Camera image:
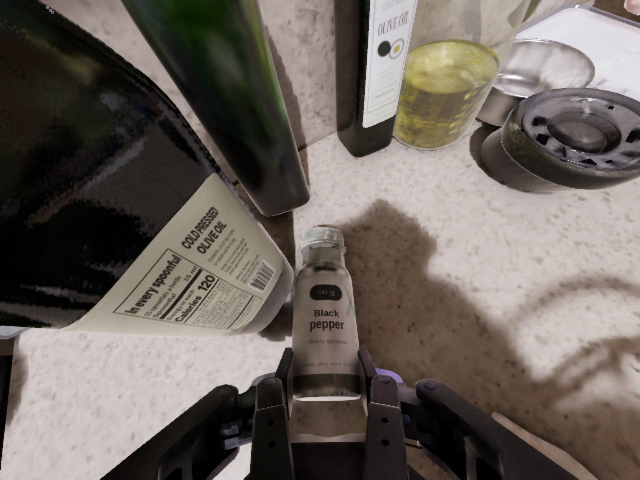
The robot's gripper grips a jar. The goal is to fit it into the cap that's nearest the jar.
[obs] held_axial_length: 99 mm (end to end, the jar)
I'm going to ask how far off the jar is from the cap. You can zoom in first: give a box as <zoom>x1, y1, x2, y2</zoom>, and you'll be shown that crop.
<zoom>200, 230, 450, 480</zoom>
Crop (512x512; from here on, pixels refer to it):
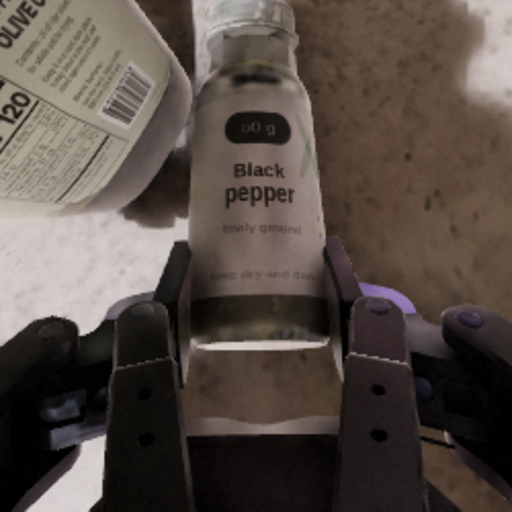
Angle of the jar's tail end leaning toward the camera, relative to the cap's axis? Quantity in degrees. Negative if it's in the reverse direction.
11
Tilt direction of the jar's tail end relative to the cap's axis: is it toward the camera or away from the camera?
toward
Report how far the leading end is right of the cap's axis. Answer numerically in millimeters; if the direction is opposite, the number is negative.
1
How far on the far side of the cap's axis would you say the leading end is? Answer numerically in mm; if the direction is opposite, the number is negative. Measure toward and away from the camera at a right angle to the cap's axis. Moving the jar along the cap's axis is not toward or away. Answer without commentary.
-2
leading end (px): (251, 59)
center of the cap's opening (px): (249, 45)
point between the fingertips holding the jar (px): (259, 265)
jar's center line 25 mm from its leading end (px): (253, 112)
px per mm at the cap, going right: 2.3
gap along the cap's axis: 8 mm
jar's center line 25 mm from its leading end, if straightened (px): (254, 117)
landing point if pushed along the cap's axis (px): (251, 43)
